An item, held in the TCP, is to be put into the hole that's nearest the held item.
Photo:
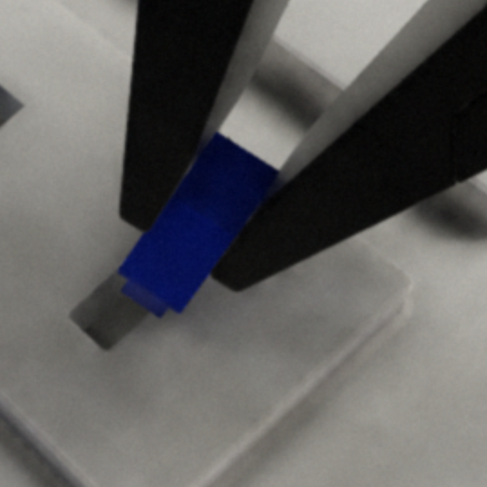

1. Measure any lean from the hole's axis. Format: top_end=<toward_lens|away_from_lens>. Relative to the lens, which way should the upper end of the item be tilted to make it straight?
top_end=away_from_lens
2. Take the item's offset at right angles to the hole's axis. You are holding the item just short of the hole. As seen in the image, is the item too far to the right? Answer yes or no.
Yes
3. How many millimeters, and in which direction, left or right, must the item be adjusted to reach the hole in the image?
5.3 mm, left
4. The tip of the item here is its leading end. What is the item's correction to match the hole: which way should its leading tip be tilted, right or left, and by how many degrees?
Right, 10.9 degrees
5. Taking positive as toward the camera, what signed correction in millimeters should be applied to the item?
+4.2 mm
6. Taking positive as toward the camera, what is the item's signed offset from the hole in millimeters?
-4.2 mm
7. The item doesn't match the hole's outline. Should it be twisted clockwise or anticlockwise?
clockwise
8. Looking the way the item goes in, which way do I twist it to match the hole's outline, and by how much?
Clockwise, 12.3°
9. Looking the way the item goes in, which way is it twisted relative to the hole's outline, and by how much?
Counterclockwise, 12.3°
